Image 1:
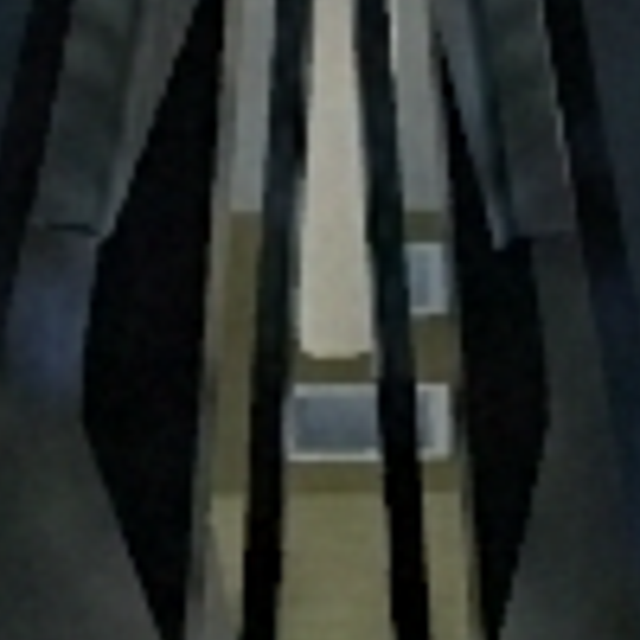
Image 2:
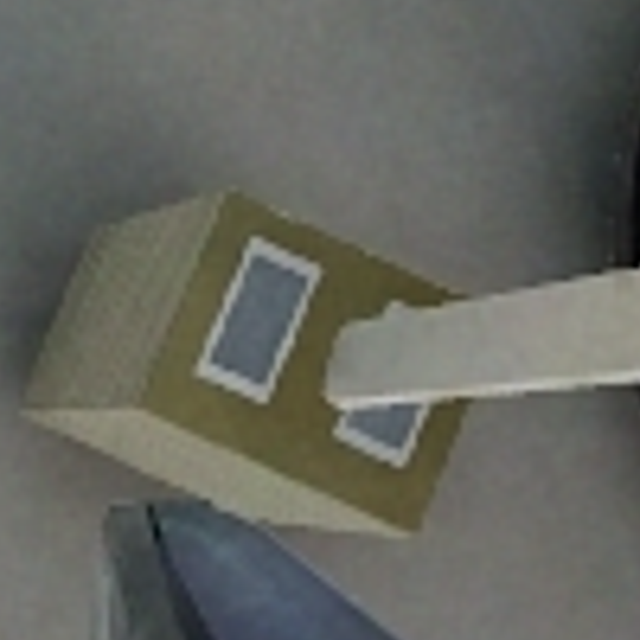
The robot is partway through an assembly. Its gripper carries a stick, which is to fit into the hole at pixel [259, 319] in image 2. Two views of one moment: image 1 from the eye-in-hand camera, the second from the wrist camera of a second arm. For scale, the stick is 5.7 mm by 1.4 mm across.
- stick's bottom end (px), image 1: (345, 346)
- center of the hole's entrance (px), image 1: (360, 280)
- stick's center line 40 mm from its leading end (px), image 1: (339, 70)
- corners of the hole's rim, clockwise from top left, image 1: (293, 253), (427, 250), (429, 307), (293, 310)
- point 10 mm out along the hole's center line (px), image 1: (358, 222)
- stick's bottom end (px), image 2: (338, 367)
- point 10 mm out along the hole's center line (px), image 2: (291, 315)
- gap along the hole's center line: 2.3 mm
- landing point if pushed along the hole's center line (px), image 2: (330, 367)
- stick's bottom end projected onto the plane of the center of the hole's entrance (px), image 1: (346, 358)
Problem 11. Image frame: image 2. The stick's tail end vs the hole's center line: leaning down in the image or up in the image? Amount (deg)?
up, 1°
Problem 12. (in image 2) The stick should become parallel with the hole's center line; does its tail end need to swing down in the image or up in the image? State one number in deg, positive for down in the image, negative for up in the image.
+1
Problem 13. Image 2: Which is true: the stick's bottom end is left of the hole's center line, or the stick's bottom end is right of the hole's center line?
right
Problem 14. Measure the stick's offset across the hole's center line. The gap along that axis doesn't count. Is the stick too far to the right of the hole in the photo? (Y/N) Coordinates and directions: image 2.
Y
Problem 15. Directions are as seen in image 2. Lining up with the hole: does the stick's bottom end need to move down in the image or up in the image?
up
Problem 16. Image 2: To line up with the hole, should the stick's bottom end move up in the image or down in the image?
up
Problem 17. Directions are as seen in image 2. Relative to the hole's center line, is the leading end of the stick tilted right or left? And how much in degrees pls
right, 1°
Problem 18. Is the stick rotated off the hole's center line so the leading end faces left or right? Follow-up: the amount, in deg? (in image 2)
right, 1°
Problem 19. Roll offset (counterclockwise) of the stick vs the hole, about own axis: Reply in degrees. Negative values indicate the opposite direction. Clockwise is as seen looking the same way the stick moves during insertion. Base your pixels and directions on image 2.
+8
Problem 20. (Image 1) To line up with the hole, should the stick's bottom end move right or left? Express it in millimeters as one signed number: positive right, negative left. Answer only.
+1.1
